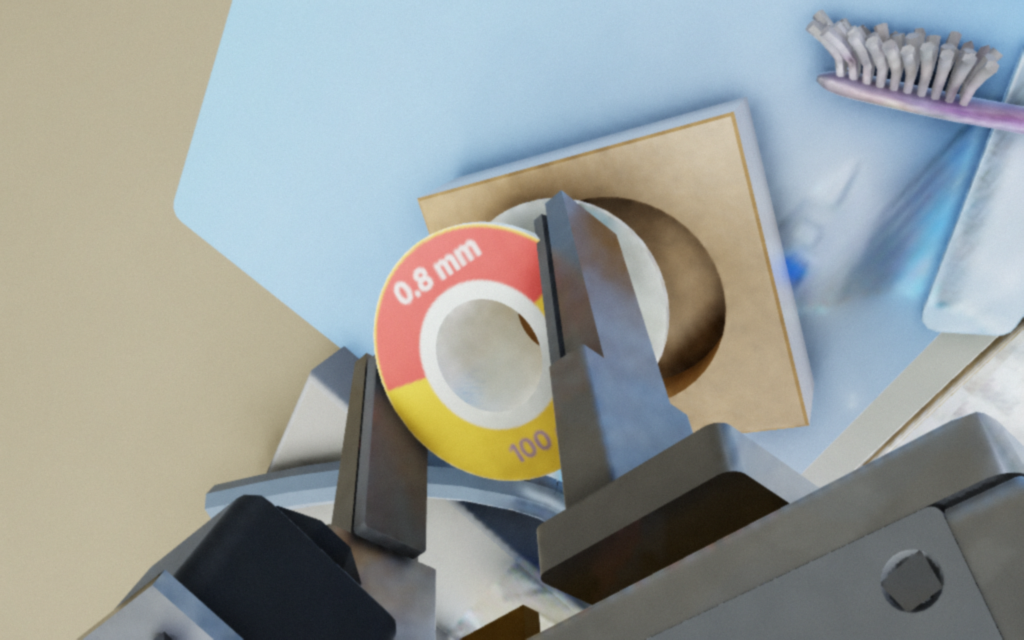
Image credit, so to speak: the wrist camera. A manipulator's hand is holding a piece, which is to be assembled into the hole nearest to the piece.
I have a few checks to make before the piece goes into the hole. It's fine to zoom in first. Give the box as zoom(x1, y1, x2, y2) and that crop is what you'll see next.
zoom(290, 0, 850, 560)
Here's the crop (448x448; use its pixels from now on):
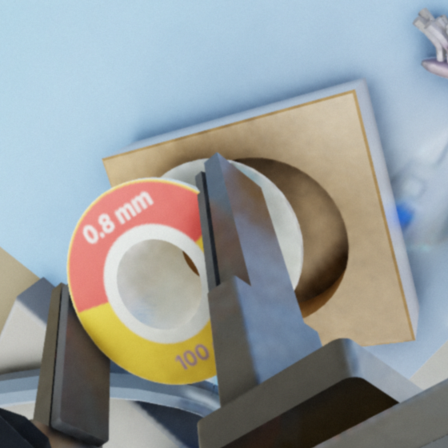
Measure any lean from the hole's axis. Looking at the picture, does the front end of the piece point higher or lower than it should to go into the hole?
lower
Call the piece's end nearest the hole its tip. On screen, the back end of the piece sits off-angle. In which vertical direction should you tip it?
Down
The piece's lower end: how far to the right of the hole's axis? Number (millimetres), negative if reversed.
-10
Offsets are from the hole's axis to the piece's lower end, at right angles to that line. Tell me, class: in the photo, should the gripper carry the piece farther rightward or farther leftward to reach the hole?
It should carry it farther rightward.
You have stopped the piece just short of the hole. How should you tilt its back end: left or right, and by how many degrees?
Right, 3°
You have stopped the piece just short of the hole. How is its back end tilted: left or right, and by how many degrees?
Left, 3°
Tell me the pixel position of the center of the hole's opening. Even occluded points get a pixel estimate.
(257, 245)
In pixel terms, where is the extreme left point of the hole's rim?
(174, 234)
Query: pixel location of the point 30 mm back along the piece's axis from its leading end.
(172, 275)
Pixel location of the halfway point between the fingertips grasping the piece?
(150, 244)
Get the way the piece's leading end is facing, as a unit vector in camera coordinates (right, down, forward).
[0.40, -0.24, 0.88]
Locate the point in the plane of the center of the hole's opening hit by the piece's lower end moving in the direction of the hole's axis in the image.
(222, 239)
